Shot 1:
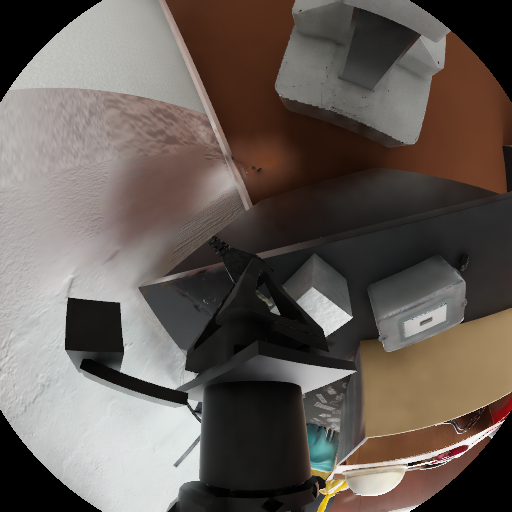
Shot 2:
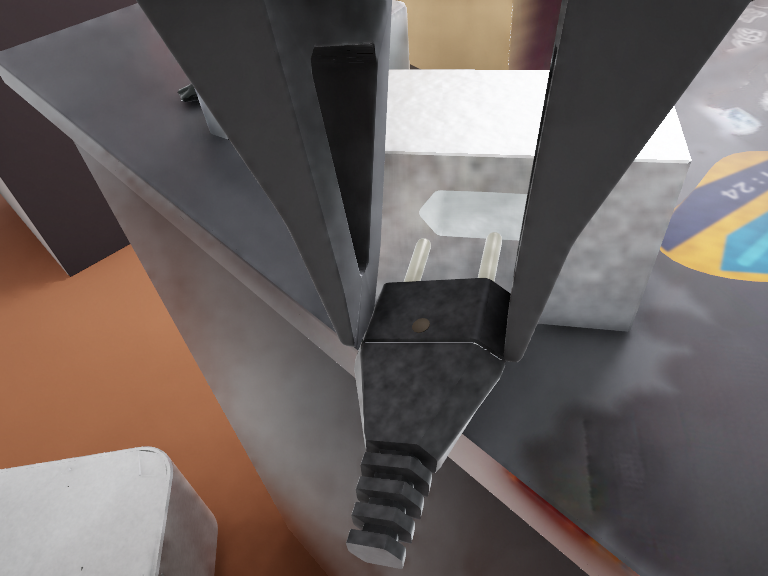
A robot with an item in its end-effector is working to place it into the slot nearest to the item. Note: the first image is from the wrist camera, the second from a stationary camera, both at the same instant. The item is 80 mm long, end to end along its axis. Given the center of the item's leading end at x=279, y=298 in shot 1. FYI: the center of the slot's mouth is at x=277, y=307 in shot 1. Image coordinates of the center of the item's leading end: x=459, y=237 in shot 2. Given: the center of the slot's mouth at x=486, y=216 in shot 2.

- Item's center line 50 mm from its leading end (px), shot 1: x=237, y=262
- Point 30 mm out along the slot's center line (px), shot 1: x=250, y=288
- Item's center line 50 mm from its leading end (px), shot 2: x=415, y=402
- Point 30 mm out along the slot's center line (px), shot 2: x=476, y=301
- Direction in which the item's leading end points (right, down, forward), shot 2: [0.26, -0.73, 0.63]
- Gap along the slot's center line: 3.8 mm
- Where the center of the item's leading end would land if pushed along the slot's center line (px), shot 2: x=460, y=228
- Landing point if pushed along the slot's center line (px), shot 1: x=282, y=300

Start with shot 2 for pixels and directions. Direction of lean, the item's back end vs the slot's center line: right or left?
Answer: Left

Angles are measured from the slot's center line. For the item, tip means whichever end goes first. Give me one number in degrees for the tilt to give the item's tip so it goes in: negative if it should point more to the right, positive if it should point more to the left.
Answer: +4°

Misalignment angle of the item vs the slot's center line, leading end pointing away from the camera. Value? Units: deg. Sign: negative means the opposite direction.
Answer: -2

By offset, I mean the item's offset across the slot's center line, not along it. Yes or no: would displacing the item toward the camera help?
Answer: Yes

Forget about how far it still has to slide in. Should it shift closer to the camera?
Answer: Yes
